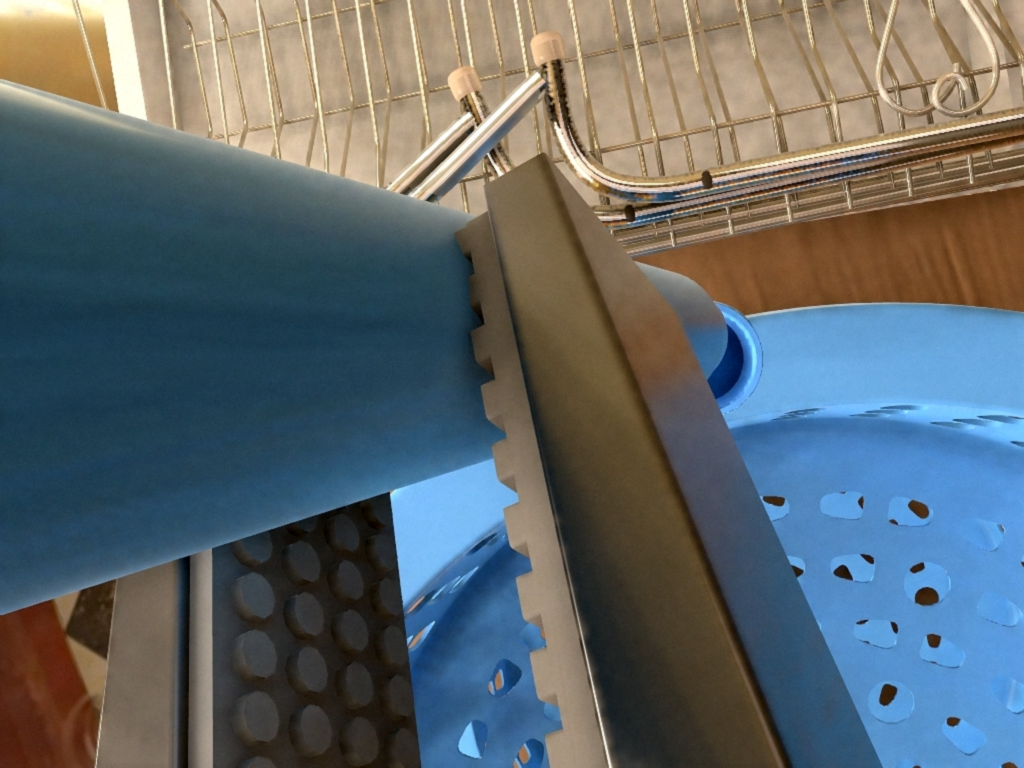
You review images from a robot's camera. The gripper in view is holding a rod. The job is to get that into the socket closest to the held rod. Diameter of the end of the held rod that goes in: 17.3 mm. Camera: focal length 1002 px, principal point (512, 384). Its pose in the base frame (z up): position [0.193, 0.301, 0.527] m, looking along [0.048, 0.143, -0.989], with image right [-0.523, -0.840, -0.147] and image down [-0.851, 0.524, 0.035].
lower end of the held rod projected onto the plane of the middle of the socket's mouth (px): (677, 337)
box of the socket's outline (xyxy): [652, 309, 755, 410]
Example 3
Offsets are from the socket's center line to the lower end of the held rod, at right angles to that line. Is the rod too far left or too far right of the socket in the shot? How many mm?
Left, 5 mm
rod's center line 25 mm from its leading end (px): (647, 337)
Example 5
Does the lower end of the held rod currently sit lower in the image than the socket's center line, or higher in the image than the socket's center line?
higher
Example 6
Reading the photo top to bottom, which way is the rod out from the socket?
Toward the top
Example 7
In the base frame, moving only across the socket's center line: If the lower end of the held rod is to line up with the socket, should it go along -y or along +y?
-y
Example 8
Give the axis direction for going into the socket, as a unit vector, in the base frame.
[0.00, 0.00, -1.00]
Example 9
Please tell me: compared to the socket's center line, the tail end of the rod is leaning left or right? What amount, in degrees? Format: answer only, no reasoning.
12.4° left
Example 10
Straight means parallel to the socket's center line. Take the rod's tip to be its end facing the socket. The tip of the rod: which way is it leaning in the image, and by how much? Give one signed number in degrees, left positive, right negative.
-12.4°
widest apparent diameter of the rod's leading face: 97 px
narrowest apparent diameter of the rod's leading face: 96 px
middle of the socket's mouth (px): (703, 360)
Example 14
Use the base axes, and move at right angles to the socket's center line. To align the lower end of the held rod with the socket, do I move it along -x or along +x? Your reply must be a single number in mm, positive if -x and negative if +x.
6
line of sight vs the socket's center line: 2.5°
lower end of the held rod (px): (679, 336)
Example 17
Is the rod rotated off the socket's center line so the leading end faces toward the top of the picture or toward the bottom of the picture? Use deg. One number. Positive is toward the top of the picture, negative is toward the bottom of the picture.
0.8
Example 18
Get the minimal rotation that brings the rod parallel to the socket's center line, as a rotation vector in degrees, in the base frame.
[11, -6, 0]
